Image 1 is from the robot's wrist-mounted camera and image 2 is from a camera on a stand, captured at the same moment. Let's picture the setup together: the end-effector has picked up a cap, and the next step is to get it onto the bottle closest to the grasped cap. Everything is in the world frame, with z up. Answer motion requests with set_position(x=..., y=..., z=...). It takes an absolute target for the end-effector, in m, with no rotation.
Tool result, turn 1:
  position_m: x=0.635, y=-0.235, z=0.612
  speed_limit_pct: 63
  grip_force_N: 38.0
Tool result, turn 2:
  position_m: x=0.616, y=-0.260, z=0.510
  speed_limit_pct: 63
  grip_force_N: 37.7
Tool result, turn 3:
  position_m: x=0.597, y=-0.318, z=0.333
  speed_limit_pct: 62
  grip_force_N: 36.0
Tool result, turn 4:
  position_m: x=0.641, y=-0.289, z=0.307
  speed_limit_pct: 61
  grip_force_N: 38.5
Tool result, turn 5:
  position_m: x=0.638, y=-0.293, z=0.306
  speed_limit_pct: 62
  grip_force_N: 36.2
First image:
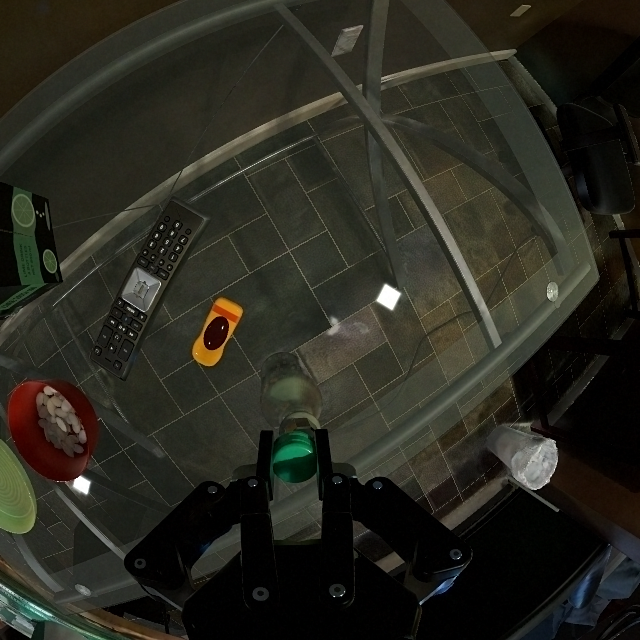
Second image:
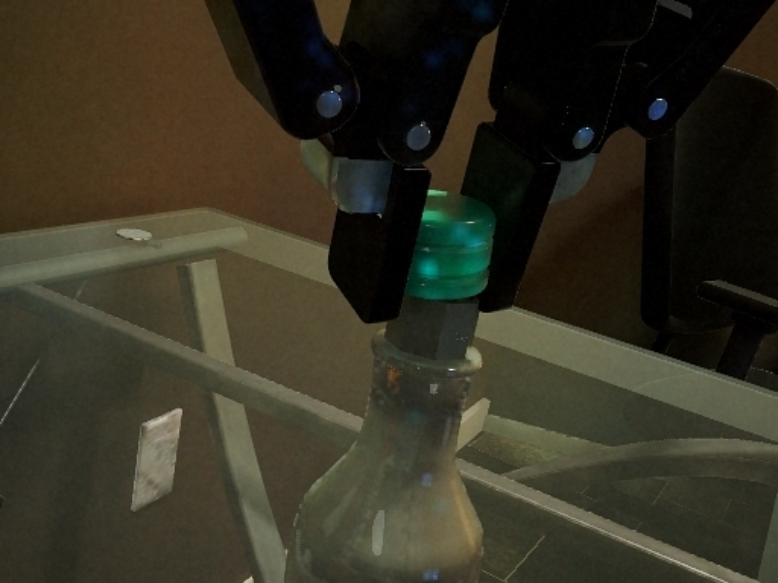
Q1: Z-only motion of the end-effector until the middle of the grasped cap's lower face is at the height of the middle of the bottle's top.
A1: set_position(x=0.638, y=-0.293, z=0.302)
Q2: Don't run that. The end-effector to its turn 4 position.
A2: set_position(x=0.641, y=-0.289, z=0.307)
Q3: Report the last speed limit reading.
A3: 62%
